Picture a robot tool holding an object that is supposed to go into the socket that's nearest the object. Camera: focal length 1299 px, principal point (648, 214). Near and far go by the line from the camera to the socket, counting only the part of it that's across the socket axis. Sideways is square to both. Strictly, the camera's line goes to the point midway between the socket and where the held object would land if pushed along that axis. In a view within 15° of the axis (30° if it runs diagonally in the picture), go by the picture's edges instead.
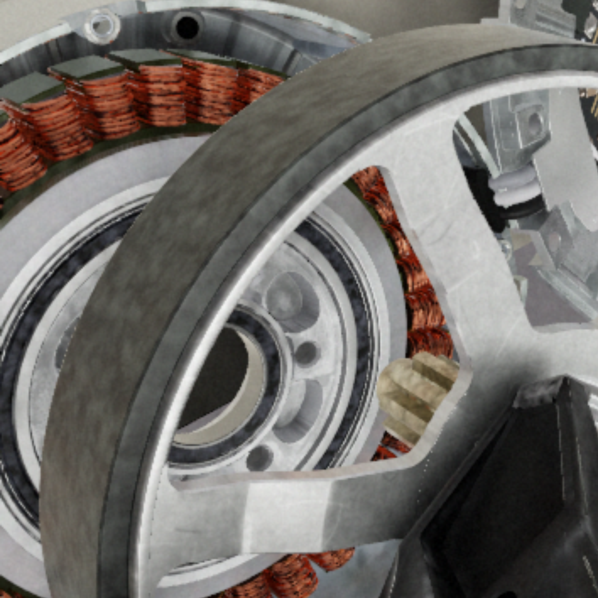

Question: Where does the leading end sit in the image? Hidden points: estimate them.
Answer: (399, 383)
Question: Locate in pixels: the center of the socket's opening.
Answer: (205, 385)
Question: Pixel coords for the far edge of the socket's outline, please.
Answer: (250, 412)
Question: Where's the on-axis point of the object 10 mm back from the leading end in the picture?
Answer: (446, 412)
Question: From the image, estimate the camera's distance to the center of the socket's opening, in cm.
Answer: 16.9 cm
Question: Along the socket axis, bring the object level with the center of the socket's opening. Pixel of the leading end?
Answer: (301, 327)
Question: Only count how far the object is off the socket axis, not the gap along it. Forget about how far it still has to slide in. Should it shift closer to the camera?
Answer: Yes
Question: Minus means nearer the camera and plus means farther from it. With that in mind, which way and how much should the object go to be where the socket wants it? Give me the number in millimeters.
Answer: -6.5 mm
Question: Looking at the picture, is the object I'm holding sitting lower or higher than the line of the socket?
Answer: higher
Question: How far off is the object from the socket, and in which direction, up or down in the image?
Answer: 12.2 mm up
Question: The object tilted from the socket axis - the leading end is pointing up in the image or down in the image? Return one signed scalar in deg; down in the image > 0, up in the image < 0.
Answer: -1
